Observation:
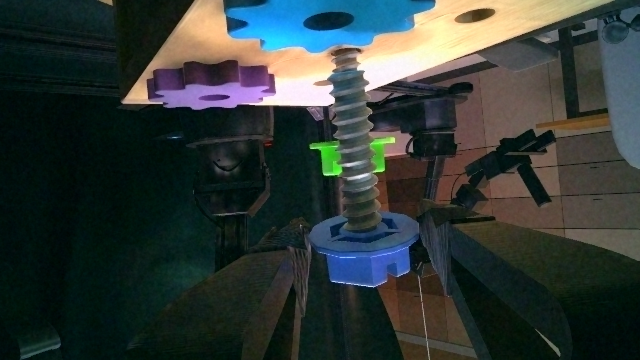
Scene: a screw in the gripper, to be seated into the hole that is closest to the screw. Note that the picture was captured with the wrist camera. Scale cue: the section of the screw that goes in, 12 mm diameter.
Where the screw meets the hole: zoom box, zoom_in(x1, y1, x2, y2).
zoom_in(200, 0, 490, 290)
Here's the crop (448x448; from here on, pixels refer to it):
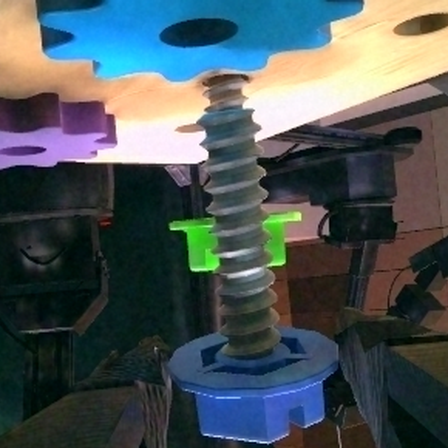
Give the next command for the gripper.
Tilt the screw's rear end 14° to the near side, pivoting on its leading end. Move the screw 3 mm left and 9 mm to the near side. Then slide it straight in.
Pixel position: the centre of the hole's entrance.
(198, 34)
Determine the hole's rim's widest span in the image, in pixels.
79
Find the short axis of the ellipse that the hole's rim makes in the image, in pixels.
28
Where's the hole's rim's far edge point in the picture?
(200, 47)
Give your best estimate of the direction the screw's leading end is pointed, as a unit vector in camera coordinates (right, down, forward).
[-0.12, -0.96, -0.24]
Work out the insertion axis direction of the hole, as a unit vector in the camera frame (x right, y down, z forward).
[-0.10, -1.00, 0.01]
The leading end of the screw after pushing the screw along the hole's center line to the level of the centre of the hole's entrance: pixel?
(218, 49)
